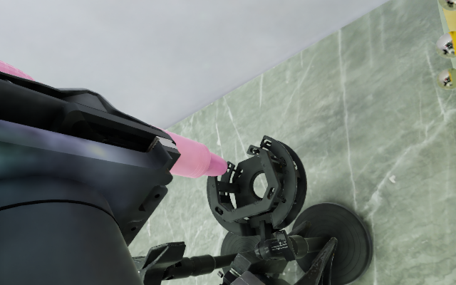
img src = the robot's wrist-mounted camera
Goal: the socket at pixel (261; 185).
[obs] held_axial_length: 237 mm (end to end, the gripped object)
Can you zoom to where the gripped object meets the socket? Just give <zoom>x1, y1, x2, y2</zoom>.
<zoom>170, 90, 300, 220</zoom>
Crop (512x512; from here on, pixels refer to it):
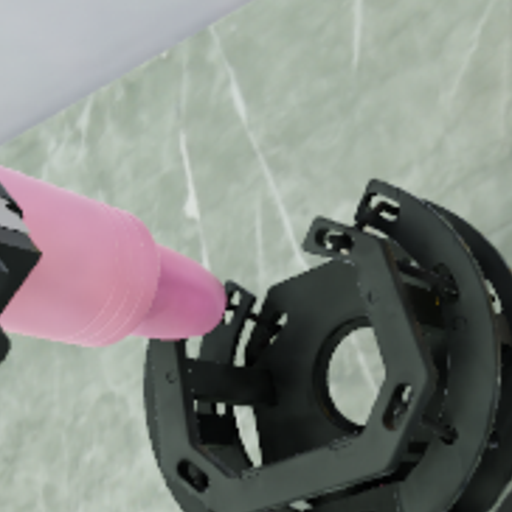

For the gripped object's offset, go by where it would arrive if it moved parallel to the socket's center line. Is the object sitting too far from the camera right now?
Yes

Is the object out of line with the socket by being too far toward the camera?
No

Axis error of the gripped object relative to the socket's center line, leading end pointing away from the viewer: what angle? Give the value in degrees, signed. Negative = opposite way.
-0.5

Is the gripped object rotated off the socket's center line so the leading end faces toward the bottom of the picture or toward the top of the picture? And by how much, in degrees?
0.7° down
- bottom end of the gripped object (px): (201, 304)
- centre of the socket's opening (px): (361, 375)
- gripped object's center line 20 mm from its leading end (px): (150, 290)
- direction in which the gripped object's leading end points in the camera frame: [0.59, 0.23, 0.77]
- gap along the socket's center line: 53.5 mm
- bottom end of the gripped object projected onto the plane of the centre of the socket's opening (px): (314, 333)
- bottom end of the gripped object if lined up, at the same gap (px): (250, 352)
